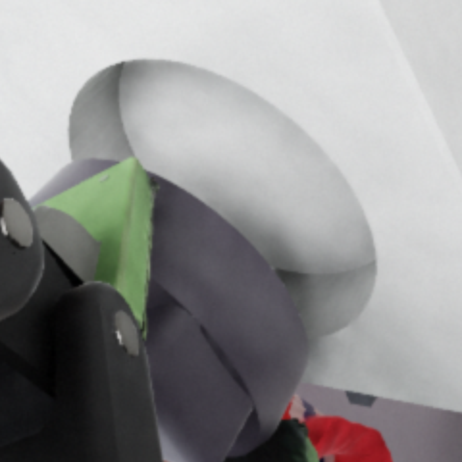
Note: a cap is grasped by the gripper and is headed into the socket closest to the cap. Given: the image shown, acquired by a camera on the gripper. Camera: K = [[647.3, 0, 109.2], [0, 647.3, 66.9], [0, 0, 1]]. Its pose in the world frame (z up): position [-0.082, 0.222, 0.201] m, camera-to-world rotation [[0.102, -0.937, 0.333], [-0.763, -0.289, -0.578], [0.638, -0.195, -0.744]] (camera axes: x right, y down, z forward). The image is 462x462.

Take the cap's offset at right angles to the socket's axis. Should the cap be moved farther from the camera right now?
No
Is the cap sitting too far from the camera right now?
Yes
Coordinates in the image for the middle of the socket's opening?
(200, 207)
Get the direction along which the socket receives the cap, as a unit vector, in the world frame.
[0.74, -0.68, 0.00]
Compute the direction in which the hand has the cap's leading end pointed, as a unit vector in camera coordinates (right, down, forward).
[0.60, -0.53, 0.60]
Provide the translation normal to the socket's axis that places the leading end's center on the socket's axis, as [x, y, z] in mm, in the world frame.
[9.9, 10.7, 16.7]
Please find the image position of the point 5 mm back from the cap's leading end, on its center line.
(152, 295)
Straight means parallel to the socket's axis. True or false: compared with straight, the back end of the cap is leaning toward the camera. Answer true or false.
false
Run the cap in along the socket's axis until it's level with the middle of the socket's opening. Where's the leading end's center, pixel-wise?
(173, 266)
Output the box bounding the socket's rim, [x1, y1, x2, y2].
[68, 58, 376, 339]
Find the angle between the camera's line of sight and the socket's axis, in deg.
53.6
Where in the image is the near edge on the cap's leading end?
(218, 211)
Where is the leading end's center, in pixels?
(165, 277)
